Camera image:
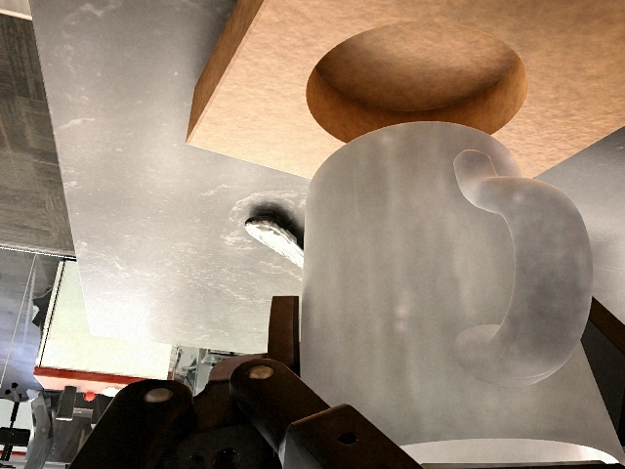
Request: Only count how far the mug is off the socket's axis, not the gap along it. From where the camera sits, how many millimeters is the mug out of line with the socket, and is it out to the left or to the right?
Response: 1 mm, to the left

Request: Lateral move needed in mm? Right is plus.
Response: 1 mm

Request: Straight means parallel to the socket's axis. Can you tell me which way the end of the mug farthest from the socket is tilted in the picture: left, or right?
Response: Right

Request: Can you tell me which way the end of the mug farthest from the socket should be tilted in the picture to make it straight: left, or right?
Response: Left

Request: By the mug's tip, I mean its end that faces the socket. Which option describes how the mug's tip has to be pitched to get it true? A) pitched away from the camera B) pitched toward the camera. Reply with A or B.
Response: B
